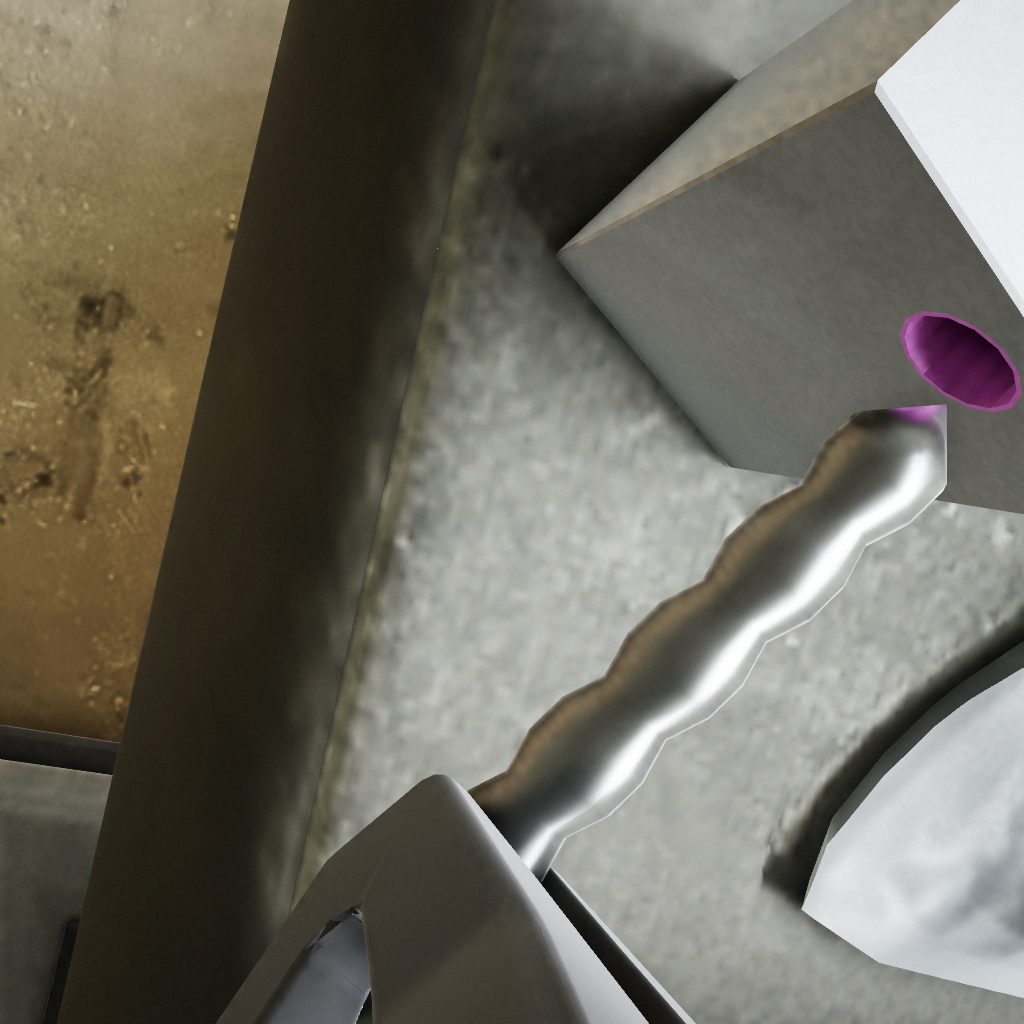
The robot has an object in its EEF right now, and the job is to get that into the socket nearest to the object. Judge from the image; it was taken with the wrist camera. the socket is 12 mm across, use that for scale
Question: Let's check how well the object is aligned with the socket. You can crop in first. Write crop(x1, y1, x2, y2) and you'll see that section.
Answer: crop(474, 190, 1024, 740)
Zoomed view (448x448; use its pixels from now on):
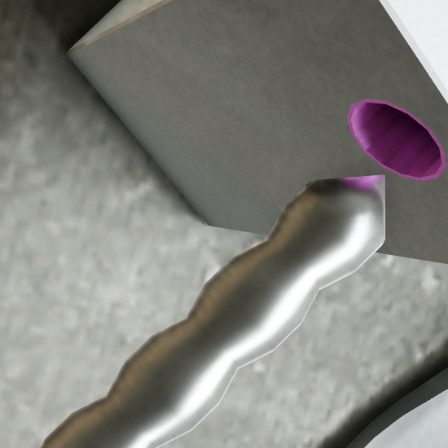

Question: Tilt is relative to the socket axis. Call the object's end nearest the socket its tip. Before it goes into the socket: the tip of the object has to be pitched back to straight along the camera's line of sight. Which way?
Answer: Away from the lens

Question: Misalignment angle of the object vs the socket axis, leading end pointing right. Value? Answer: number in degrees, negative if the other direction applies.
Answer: 1

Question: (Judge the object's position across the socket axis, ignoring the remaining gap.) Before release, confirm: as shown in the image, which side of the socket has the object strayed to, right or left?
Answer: Right

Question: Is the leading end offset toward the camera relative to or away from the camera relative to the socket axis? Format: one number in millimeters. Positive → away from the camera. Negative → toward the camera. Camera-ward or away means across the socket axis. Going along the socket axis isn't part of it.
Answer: -7.2

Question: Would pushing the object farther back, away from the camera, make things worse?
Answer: No

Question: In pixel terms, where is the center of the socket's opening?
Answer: x=394, y=140

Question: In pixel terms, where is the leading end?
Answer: x=385, y=174

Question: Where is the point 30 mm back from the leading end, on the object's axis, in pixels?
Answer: x=184, y=369

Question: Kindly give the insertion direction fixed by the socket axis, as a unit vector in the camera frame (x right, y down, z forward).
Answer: [0.71, -0.70, 0.09]

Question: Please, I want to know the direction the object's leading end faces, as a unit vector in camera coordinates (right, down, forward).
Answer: [0.72, -0.70, 0.01]

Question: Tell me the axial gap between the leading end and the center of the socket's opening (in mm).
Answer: 7.9 mm

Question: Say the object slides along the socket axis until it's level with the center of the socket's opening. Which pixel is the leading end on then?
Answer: x=433, y=124

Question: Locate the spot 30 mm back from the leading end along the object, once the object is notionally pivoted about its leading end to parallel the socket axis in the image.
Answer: x=191, y=373
